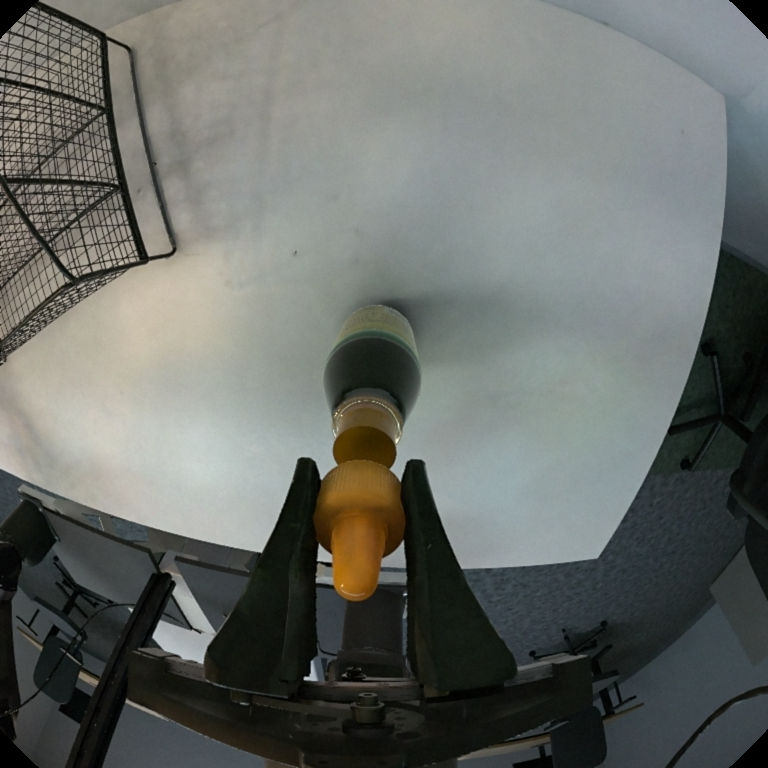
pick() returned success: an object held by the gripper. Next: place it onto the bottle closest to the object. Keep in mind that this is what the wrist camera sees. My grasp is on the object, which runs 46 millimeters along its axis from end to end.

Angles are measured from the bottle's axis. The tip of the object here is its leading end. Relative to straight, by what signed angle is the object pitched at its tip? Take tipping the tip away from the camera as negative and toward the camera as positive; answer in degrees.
-10°

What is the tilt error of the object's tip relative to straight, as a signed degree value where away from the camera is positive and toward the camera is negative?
+10°

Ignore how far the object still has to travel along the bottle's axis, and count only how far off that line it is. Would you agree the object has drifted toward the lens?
No

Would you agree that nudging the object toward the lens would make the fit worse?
No
